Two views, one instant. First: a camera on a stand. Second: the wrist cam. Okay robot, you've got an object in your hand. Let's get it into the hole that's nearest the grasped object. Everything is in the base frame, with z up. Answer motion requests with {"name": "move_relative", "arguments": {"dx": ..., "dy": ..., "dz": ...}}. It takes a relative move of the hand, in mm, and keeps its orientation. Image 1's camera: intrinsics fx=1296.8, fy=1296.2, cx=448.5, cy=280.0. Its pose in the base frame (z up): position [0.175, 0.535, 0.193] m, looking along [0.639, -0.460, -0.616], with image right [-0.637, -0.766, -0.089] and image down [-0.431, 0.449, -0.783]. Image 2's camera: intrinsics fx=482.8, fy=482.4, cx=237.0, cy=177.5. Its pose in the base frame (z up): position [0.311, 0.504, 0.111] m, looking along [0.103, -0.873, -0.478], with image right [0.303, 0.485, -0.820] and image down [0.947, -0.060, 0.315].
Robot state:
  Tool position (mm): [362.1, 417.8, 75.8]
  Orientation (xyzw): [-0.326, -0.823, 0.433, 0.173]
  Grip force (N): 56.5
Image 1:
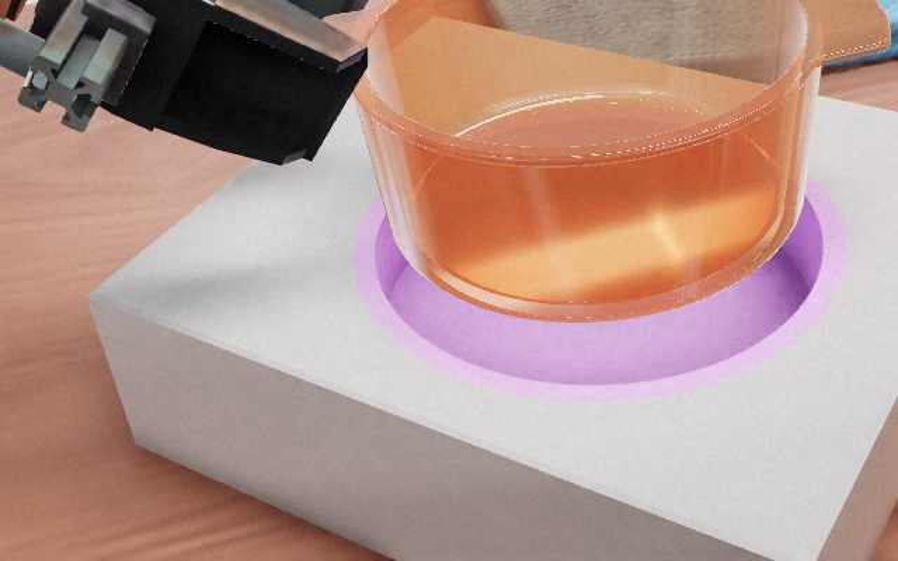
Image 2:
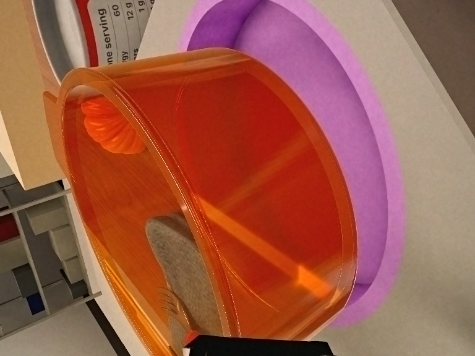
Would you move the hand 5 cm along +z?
{"name": "move_relative", "arguments": {"dx": 0.0, "dy": 0.0, "dz": 50.0}}

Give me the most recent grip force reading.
56.5 N
